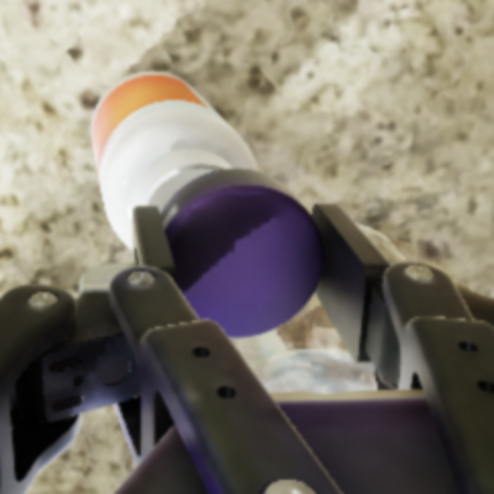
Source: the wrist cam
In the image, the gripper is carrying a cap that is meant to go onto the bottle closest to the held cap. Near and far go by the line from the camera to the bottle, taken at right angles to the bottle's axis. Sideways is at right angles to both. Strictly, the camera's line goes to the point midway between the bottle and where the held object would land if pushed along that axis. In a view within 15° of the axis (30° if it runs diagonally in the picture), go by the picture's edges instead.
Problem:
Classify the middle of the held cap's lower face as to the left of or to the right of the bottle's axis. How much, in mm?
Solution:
right, 5.0 mm
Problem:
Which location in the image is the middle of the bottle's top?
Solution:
(197, 220)
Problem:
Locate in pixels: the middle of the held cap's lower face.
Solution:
(229, 240)
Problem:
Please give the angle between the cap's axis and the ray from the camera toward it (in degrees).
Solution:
28.4°
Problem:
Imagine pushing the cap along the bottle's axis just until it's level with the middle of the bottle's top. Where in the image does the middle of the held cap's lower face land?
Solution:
(212, 212)
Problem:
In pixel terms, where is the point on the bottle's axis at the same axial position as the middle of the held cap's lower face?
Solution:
(212, 249)
